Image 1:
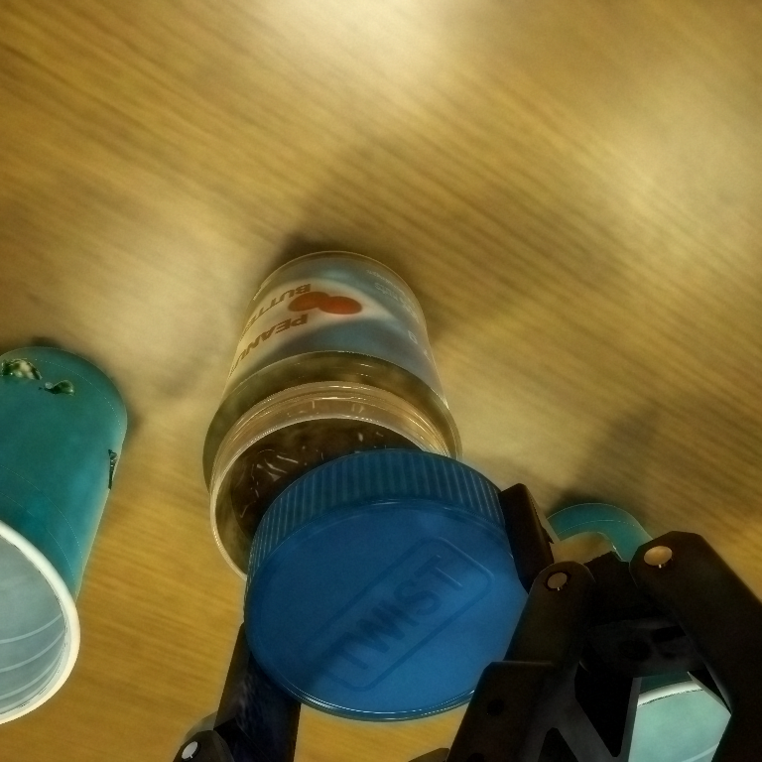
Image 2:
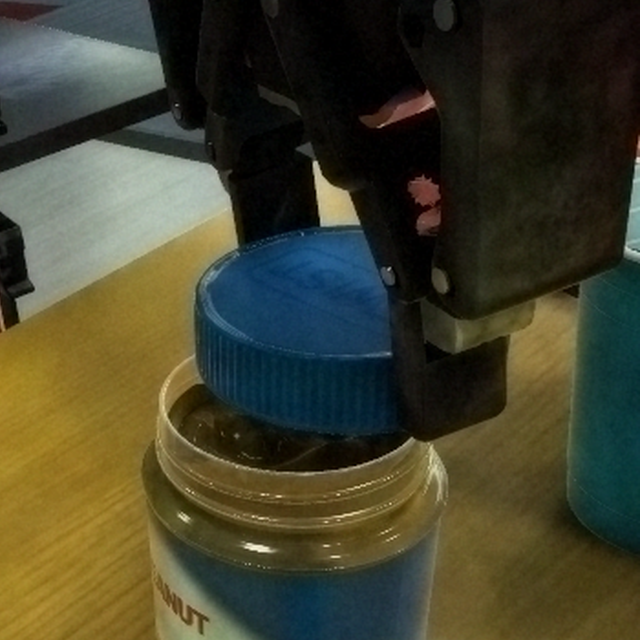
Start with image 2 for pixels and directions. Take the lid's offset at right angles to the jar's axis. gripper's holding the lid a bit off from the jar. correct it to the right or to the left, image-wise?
to the left

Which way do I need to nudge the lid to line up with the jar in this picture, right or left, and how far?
Left, 12.2 mm

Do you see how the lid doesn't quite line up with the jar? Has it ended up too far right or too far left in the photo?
It's ended up too far right.

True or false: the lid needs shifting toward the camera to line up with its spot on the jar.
True

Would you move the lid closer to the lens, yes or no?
Yes

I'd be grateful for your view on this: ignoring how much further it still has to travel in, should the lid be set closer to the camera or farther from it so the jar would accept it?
closer
